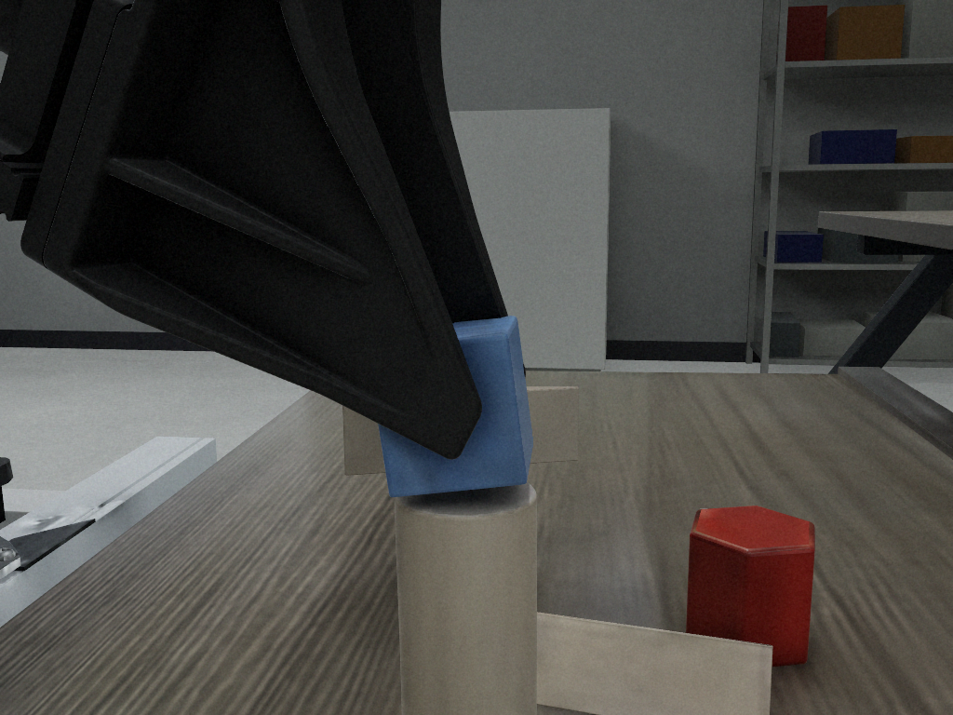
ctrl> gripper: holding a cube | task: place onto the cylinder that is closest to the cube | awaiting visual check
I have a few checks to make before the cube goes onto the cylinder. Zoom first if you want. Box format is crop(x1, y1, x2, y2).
crop(300, 320, 580, 600)
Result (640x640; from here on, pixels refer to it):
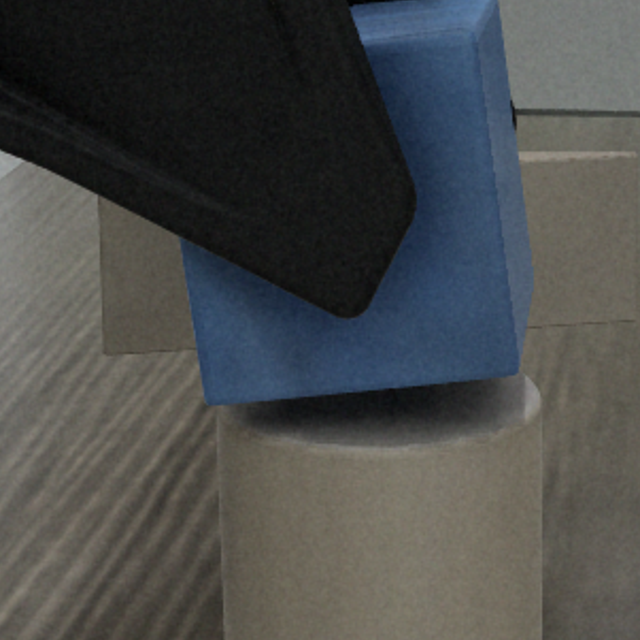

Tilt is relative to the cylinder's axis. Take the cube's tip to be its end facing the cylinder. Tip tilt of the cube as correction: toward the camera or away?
As correction, the tip should be tilted 2° away from the camera.

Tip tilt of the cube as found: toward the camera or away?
As found, the tip is tilted 2° toward the camera.

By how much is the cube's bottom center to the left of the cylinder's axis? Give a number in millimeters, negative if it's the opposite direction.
-0.1

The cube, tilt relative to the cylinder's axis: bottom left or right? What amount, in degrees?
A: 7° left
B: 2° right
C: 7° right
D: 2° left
C

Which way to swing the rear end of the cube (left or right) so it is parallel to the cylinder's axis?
Right

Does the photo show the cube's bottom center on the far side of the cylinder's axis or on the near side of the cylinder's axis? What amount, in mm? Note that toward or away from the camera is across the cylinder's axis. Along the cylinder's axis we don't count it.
0.7 mm to the far side
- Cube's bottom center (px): (380, 342)
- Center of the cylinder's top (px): (379, 388)
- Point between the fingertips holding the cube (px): (449, 208)
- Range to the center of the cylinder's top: 18.7 cm
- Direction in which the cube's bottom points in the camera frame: [0.13, 0.98, 0.15]
